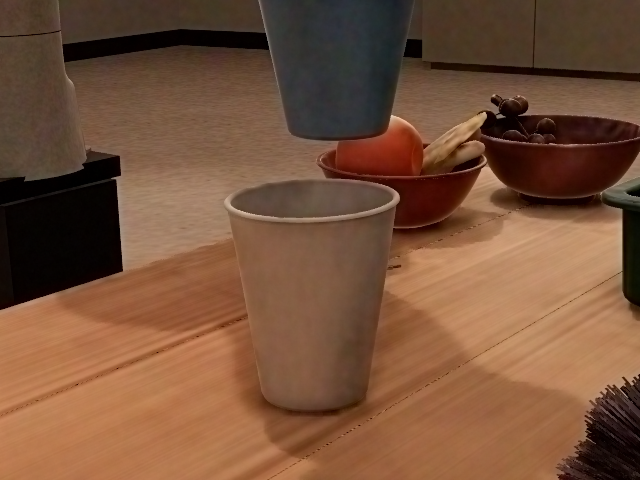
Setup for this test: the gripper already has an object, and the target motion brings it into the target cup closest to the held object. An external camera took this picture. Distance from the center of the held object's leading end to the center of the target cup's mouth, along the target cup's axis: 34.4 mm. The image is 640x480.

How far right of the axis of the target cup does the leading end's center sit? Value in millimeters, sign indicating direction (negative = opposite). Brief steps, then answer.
Leading end at [338, 133], target cup at [312, 197]
Gap along the axis ≈ 34.4 mm
Pushed straight in, it lands at [338, 197]
Its miss has a component of 26.8 px right
Scale that way ≈ 1.89 px/mm
Offset = 26.8 / 1.89 = 14.2 mm
Answer: 14.2
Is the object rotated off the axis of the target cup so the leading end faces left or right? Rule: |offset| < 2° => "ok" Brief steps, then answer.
Leading end at [338, 133]
50 mm back along its center line: [336, 35]
If it were straight, that would be at [336, 35]
The difference has a component of 0.2 px right
At about 1.97 px/mm, that's 0.2 / 1.97 = 0.1 mm
Its top leans asin(0.1 / 50) = 0° that way
Answer: ok
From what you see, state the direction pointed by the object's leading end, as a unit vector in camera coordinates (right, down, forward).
[0.02, 0.96, 0.27]
